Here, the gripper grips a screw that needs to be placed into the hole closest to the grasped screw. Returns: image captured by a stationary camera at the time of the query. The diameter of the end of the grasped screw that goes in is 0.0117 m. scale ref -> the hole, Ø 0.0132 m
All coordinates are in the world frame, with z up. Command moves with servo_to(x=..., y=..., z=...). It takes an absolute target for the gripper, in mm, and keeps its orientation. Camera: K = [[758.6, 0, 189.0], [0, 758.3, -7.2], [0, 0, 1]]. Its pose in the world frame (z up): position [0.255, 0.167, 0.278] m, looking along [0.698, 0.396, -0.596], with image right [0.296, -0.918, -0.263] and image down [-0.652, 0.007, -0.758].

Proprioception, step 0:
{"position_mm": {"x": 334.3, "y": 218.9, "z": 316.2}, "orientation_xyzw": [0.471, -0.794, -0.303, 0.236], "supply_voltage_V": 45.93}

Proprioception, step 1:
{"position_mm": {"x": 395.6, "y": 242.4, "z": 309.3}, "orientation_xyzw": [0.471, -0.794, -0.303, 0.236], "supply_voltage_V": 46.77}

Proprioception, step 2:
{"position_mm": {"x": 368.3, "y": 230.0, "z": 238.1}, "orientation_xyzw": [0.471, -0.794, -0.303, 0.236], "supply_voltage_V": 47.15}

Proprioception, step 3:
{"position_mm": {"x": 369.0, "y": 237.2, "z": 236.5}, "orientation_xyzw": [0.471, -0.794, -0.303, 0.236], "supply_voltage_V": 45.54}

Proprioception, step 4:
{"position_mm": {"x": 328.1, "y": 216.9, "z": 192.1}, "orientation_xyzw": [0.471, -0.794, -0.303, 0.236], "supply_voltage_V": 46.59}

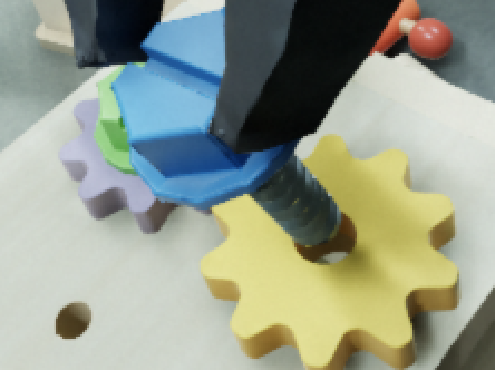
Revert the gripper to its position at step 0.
servo_to(x=334.3, y=218.9, z=316.2)
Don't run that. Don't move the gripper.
servo_to(x=328.1, y=216.9, z=192.1)
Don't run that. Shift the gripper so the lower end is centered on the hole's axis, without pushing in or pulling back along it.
servo_to(x=328.3, y=216.3, z=192.1)
